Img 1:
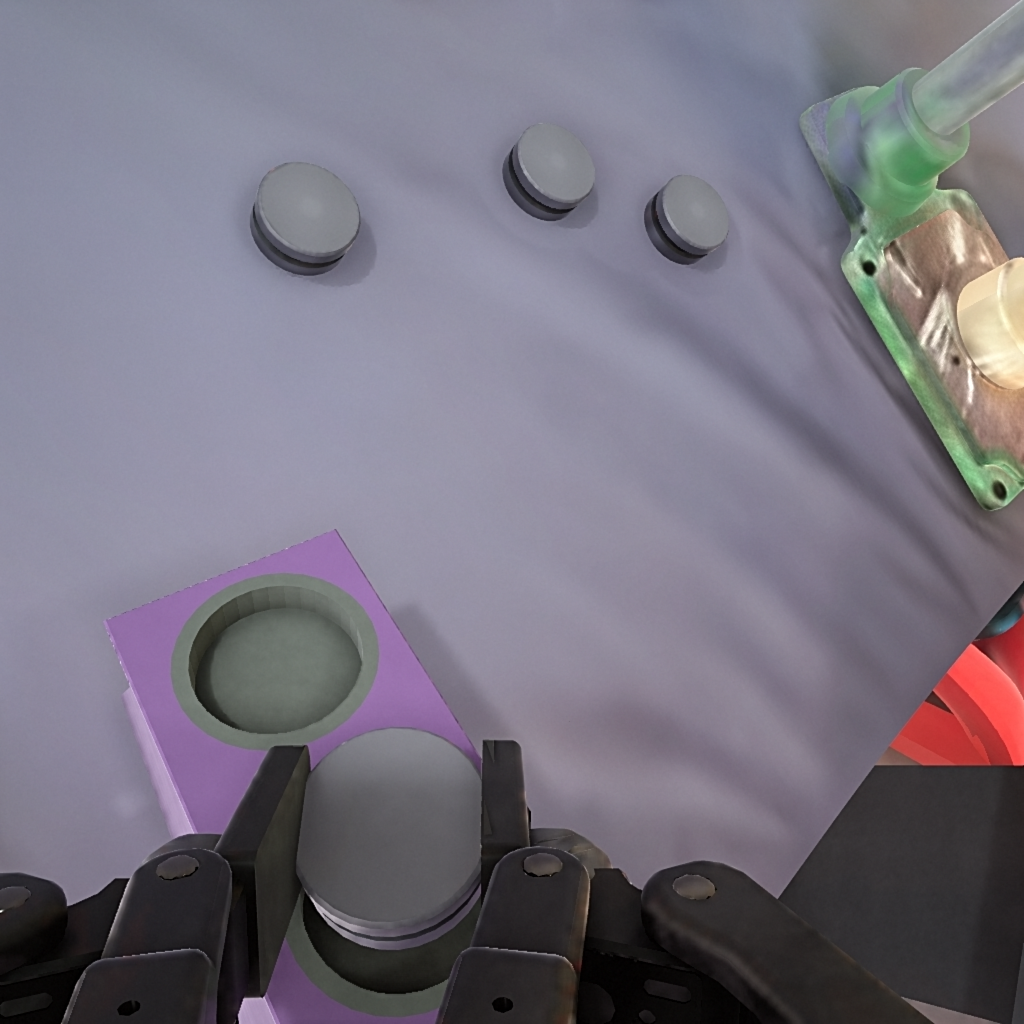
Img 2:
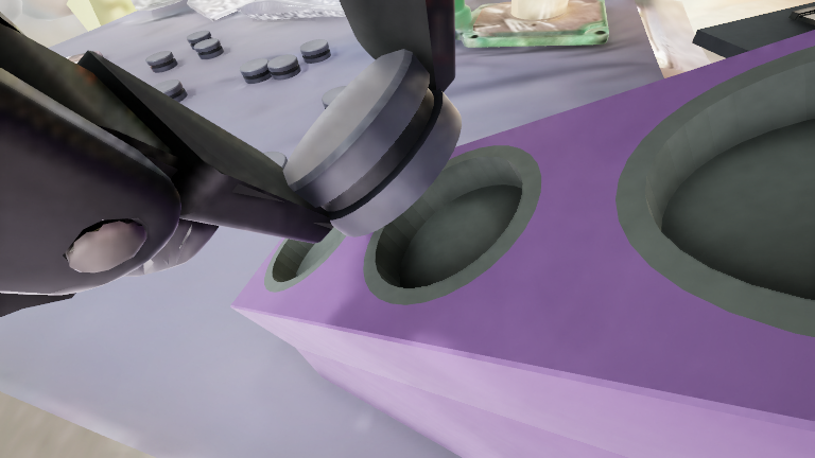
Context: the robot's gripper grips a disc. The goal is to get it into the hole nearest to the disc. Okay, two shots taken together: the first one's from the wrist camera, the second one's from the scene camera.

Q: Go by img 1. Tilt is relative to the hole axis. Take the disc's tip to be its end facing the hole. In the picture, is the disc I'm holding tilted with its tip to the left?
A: No

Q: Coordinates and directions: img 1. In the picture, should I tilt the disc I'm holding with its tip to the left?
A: Yes

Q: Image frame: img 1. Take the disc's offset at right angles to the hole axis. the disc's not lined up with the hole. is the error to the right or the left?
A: to the left

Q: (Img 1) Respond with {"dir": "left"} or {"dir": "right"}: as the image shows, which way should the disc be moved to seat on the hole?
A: {"dir": "right"}

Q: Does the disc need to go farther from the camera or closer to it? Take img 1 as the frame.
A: Closer to the camera, by 1.6 mm.

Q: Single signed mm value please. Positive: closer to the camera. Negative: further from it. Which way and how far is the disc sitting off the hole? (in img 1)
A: -1.6
